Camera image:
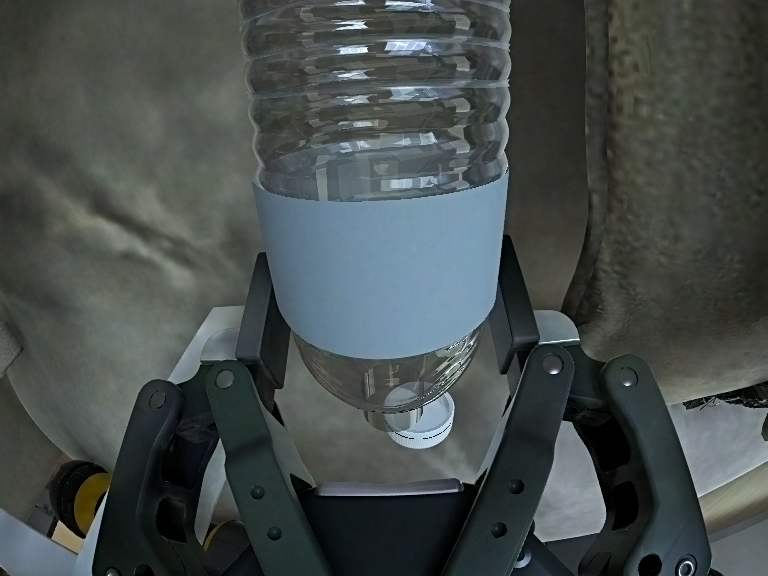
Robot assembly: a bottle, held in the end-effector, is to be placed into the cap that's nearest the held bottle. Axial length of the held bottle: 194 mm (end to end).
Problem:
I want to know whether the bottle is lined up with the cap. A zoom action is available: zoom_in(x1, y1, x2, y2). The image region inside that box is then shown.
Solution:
zoom_in(240, 120, 560, 440)
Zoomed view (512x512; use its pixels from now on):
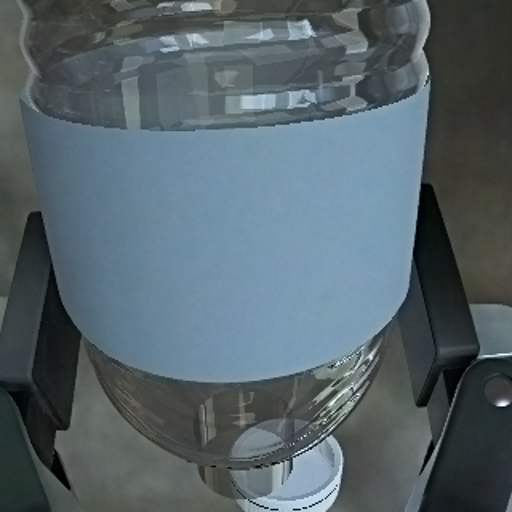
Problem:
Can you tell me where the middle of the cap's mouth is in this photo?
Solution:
(285, 457)
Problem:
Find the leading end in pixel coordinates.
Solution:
(245, 462)
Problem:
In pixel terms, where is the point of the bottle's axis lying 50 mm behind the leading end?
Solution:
(236, 291)
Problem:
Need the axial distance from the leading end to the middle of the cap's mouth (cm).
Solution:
0.12 cm
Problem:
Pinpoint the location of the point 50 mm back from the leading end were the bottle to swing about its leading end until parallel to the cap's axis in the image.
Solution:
(235, 291)
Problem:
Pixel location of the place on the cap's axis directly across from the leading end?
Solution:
(285, 454)
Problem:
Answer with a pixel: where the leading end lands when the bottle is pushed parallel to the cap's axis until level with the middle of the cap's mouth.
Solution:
(245, 465)
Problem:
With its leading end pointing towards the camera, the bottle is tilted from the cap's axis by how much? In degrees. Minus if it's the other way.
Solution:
0
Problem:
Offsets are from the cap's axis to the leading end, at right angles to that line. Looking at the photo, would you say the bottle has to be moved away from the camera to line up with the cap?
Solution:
Yes
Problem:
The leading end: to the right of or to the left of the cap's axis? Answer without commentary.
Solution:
Left
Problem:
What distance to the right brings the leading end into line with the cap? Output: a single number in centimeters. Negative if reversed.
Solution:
+0.99
